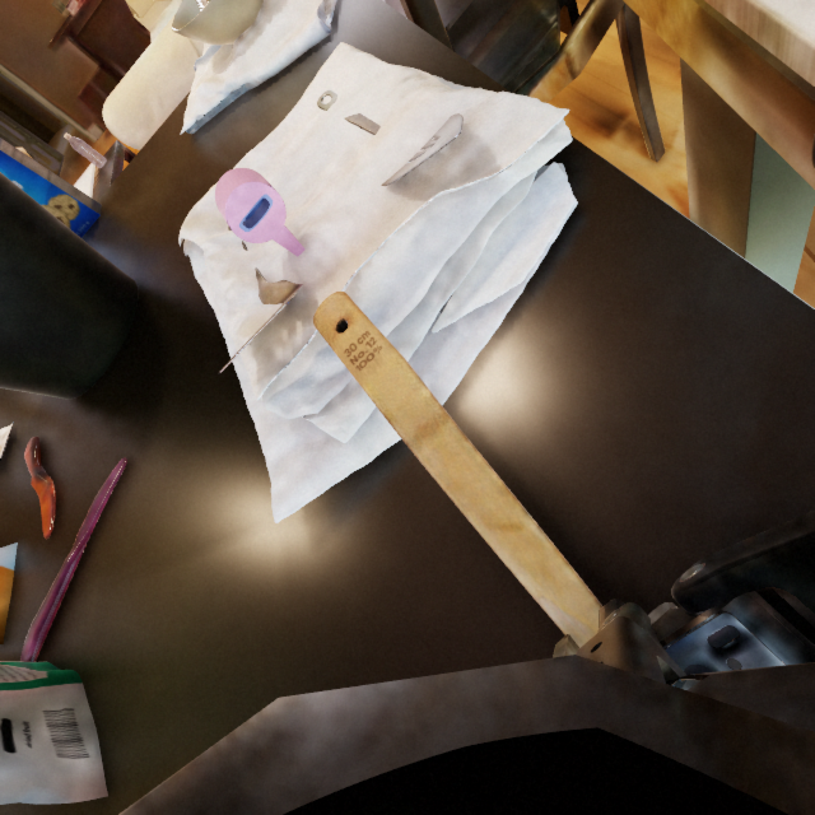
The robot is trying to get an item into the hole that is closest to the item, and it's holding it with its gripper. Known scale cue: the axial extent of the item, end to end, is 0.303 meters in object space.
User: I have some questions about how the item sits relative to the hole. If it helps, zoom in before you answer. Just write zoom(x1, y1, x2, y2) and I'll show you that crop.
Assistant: zoom(220, 120, 480, 380)
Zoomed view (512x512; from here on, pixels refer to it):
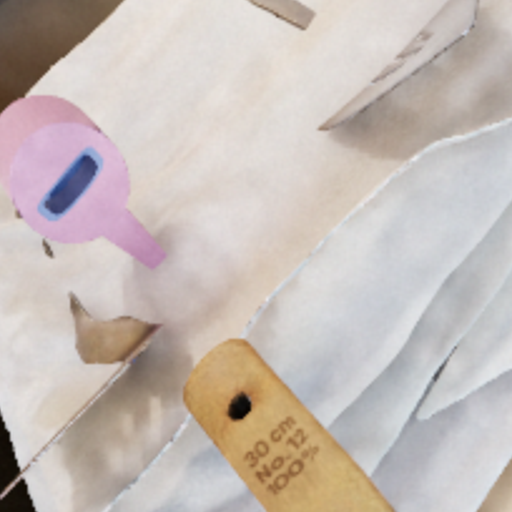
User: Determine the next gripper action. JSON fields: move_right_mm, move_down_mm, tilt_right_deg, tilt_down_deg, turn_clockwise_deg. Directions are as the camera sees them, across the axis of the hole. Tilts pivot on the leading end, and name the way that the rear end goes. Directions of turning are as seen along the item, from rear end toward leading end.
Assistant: {"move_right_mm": -0.2, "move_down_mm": -0.4, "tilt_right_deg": -4, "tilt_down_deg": -6, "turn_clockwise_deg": 0}
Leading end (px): [209, 364]
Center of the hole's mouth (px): [72, 186]
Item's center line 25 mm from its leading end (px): [258, 423]
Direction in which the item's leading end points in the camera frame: [-0.55, -0.67, 0.51]
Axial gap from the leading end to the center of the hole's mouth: 124.6 mm
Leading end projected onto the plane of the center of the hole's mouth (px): [72, 187]
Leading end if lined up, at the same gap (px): [208, 363]
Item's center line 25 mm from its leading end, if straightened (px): [249, 416]
